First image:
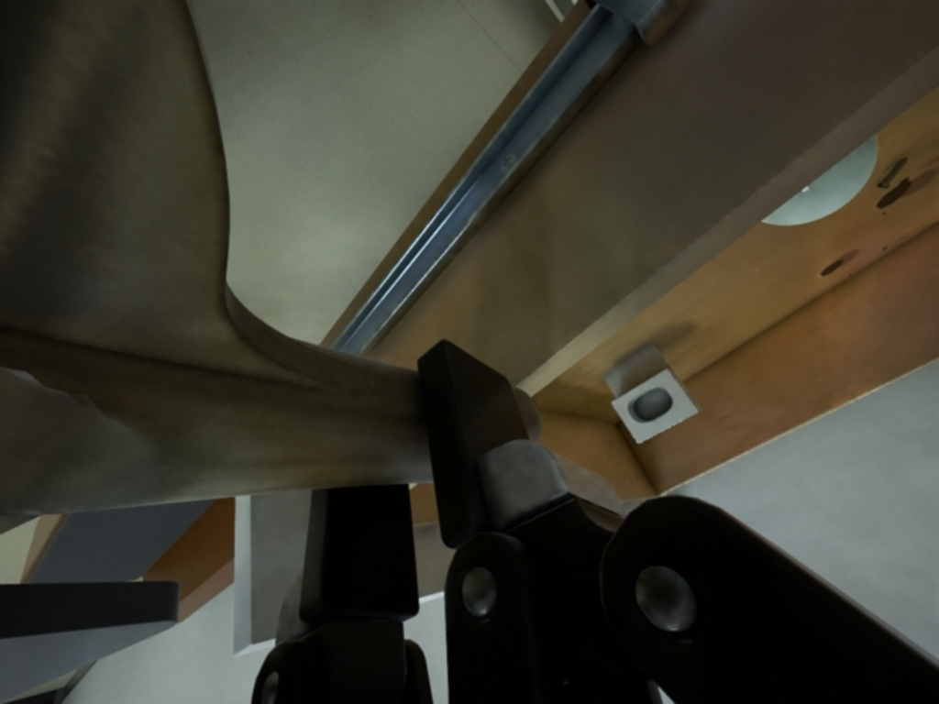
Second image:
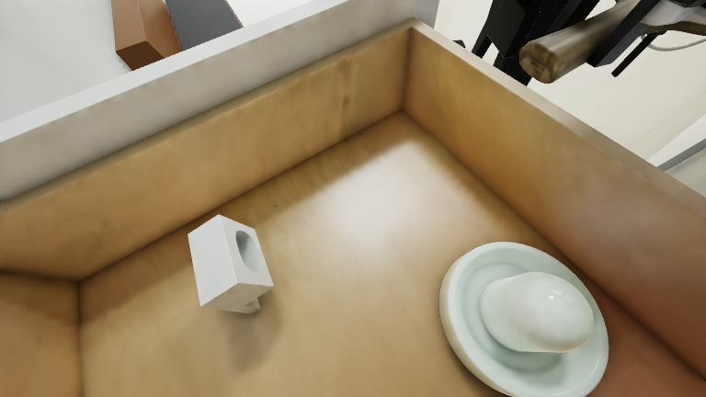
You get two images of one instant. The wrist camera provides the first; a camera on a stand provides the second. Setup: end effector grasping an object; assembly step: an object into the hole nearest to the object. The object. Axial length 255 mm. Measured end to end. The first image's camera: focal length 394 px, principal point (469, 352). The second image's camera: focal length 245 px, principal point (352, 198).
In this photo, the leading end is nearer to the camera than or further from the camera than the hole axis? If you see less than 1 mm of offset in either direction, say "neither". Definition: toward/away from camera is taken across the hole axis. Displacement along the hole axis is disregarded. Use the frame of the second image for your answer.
further
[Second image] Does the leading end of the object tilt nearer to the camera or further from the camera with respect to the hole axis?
nearer
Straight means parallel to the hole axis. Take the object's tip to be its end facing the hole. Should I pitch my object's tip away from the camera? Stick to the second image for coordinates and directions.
Yes.
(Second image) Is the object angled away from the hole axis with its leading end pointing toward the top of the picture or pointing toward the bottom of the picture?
up
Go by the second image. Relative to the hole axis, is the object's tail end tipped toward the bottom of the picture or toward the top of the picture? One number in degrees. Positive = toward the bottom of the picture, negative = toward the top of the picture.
7
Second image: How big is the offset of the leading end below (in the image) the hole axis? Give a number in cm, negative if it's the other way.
-0.19
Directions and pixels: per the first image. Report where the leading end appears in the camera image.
(493, 435)
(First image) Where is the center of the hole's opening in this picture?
(649, 405)
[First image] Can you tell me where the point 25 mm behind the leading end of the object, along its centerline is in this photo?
(441, 431)
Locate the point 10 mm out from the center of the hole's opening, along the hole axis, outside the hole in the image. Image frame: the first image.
(647, 405)
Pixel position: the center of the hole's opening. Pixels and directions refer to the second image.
(249, 250)
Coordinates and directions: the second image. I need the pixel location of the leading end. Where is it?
(536, 63)
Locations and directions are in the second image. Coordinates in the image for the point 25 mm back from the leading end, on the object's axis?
(569, 48)
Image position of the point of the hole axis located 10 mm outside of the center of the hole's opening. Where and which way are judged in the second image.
(260, 243)
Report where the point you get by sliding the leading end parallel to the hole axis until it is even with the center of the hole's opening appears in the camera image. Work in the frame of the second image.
(249, 247)
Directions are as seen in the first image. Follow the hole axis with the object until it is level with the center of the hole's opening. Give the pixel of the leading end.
(645, 405)
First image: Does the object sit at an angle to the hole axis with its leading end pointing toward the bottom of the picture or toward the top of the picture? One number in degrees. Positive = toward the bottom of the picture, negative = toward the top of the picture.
8
